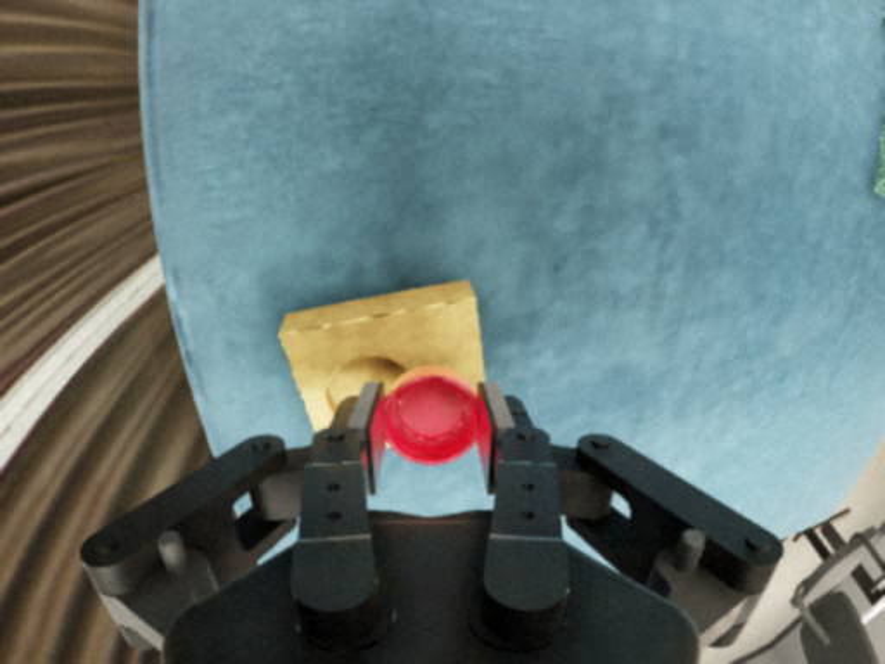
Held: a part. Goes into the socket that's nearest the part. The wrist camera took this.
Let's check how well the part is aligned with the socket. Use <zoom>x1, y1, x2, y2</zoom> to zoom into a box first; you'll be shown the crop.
<zoom>300, 270, 600, 570</zoom>
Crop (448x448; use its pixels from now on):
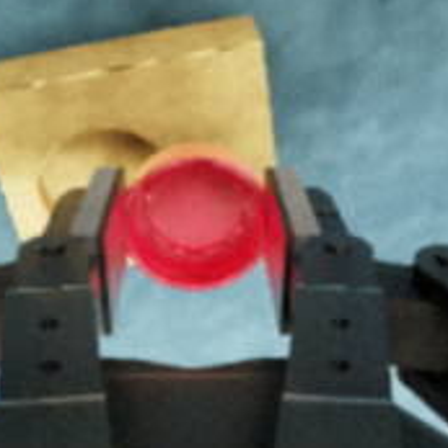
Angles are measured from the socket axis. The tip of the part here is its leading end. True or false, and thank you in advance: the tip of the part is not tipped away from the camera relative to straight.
False
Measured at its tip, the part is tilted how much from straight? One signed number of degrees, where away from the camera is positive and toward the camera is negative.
+13°
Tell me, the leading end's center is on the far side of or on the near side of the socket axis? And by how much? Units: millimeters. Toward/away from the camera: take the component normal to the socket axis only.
near side, 6.9 mm
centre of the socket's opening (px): (105, 186)
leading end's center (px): (195, 204)
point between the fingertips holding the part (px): (195, 217)
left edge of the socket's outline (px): (37, 190)
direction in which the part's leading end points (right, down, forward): [-0.04, -0.27, 0.96]
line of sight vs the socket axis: 37°
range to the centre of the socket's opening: 18.0 cm
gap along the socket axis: 19.1 mm
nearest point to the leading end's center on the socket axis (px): (105, 233)
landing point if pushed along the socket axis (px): (187, 158)
